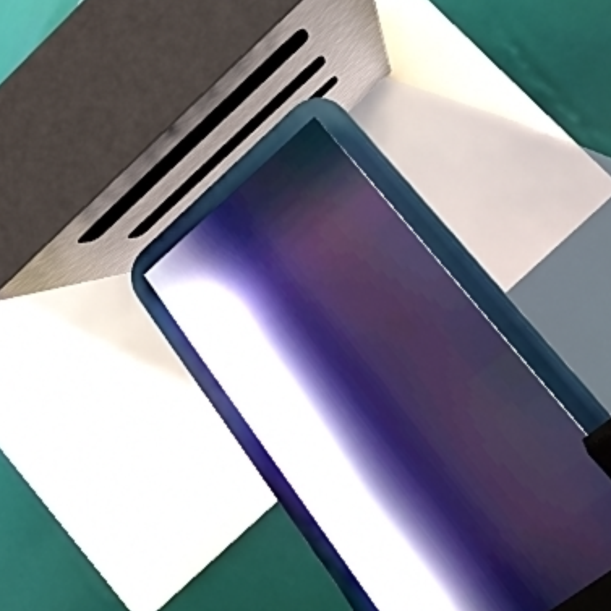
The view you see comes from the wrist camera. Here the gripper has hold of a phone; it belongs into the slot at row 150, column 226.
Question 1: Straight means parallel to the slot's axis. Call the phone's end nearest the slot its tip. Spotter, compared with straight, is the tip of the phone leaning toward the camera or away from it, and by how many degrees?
Away from the camera, 7°
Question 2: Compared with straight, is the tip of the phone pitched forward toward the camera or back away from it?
The tip is pitched back away from the camera.
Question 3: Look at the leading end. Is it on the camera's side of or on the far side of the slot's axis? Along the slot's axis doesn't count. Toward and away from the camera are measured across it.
camera's side
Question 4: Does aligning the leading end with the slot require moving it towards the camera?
no
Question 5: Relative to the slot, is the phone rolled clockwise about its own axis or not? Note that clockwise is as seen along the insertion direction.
no
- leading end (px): [219, 181]
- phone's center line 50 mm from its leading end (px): [324, 317]
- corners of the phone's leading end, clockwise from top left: [127, 260], [305, 93], [314, 99], [142, 260]
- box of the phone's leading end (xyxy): [127, 93, 314, 260]
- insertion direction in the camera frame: [-0.66, -0.74, 0.13]
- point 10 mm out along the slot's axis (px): [246, 172]
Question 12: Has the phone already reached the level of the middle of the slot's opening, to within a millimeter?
no
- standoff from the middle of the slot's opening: 10.7 mm
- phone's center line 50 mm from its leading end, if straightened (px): [331, 311]
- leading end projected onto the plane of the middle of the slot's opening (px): [196, 154]
